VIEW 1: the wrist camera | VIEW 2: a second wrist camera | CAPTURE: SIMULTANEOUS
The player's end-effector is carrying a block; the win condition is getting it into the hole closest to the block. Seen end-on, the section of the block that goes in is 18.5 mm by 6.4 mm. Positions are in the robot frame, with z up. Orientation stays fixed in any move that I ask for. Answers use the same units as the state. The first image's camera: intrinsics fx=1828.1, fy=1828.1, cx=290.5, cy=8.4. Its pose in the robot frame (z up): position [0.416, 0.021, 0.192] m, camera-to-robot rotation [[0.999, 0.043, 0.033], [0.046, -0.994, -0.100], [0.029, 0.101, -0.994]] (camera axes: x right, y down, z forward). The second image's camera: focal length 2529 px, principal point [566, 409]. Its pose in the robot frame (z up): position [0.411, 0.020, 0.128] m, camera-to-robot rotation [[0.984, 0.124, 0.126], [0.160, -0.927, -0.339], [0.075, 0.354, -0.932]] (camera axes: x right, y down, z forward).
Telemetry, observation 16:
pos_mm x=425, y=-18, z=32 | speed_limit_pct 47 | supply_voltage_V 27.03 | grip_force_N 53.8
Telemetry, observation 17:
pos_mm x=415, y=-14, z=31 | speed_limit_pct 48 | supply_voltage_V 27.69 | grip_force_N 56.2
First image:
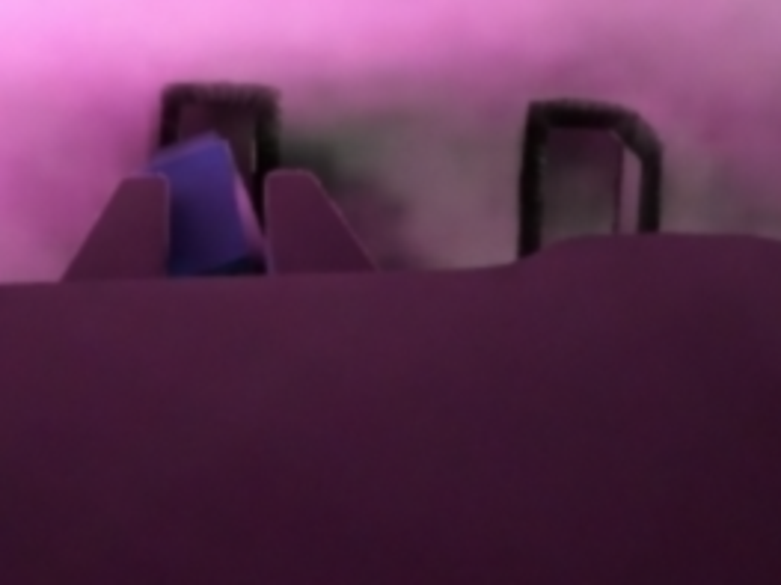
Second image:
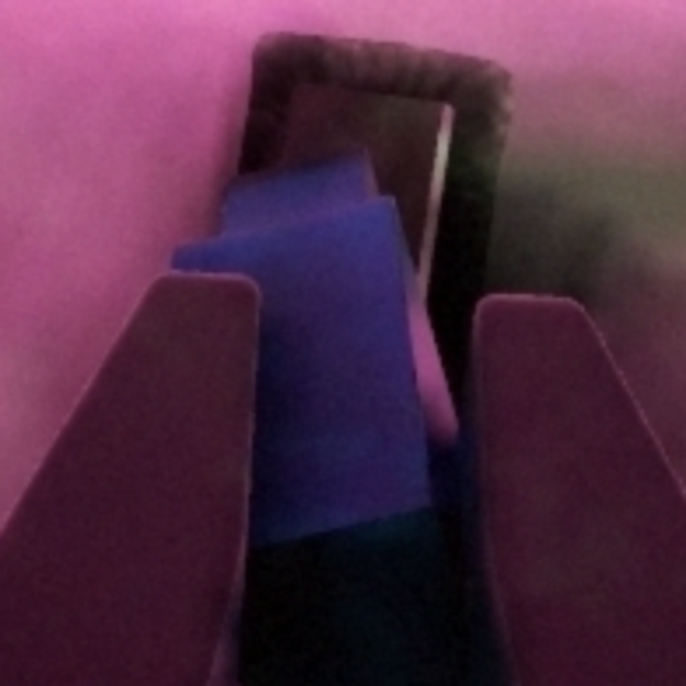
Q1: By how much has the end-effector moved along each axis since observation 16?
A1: x=-10, y=4, z=-1
